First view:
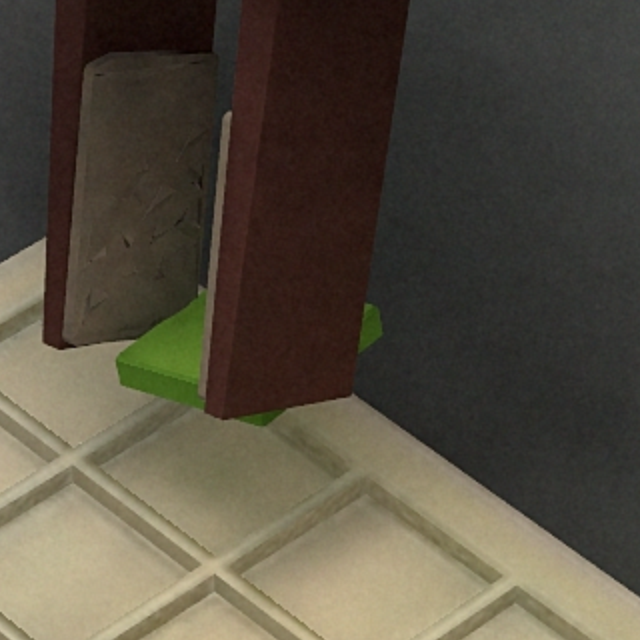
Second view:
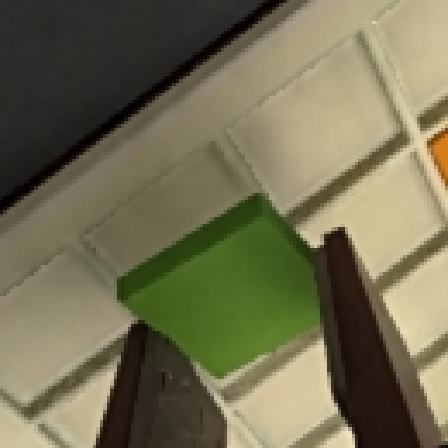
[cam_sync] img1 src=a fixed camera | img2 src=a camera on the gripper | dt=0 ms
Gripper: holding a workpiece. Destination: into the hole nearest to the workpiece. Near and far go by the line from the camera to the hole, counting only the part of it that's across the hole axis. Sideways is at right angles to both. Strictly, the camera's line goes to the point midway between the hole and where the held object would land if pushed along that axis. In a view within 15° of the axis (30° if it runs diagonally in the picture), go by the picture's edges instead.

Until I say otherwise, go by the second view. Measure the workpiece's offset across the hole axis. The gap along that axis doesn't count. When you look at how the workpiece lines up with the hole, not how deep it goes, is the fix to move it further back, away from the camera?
Yes
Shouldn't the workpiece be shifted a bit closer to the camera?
No
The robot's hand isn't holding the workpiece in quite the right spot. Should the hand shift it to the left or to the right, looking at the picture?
It should shift it to the left.
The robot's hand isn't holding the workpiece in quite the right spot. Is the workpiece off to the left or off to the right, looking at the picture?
It's off to the right.
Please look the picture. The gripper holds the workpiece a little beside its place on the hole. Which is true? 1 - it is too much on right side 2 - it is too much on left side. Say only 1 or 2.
1
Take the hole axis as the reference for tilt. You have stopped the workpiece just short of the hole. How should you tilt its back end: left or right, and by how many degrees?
Right, 16°
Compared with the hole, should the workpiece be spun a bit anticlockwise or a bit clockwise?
clockwise
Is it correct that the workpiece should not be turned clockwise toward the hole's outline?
No
